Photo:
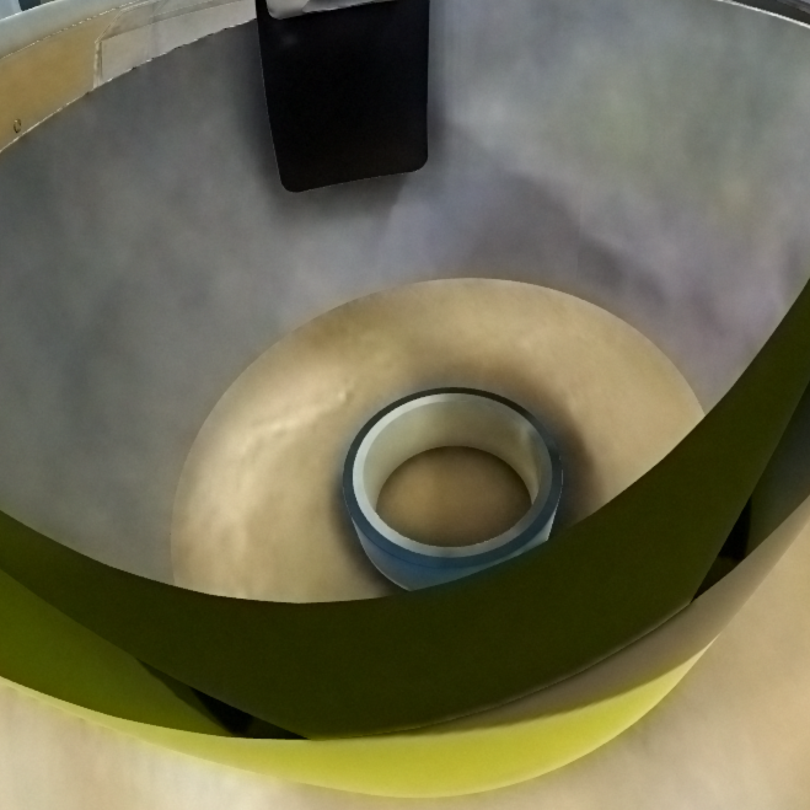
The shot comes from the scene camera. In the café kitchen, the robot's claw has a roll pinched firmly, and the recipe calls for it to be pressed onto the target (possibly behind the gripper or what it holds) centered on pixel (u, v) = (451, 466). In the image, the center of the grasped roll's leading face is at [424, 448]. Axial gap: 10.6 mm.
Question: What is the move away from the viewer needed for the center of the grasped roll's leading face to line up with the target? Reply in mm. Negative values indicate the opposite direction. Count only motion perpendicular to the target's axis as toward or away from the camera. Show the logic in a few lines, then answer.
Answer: Bottom at [424, 448], target at [451, 466]
Gap along the axis ≈ 10.6 mm
Pushed straight on, it lands at [428, 492]
Its miss has a component of 24.1 px toward the viewer
Scale that way ≈ 5.44 px/mm
Offset = 24.1 / 5.44 = 4.4 mm
Final answer: +4.4
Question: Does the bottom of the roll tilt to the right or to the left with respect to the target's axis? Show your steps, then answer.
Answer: Bottom at [424, 448]
50 mm back along its center line: [339, 45]
If it were straight, that would be at [420, 37]
The difference has a component of 81.8 px to the left
At about 13.11 px/mm, that's 81.8 / 13.11 = 6.2 mm
Its top leans asin(6.2 / 50) = 7° that way, so its bottom points to the right
Final answer: right
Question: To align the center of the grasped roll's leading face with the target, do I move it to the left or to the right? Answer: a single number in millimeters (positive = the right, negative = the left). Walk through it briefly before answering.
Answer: Bottom at [424, 448], target at [451, 466]
Gap along the axis ≈ 10.6 mm
Pushed straight on, it lands at [428, 492]
Its miss has a component of 24.5 px to the left
Scale that way ≈ 6.55 px/mm
Offset = 24.5 / 6.55 = 3.7 mm
Final answer: +3.7
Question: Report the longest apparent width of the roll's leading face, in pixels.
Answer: 609 px
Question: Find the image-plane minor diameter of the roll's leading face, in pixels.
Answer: 519 px
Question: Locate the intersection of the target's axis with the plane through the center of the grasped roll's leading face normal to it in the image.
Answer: [450, 421]
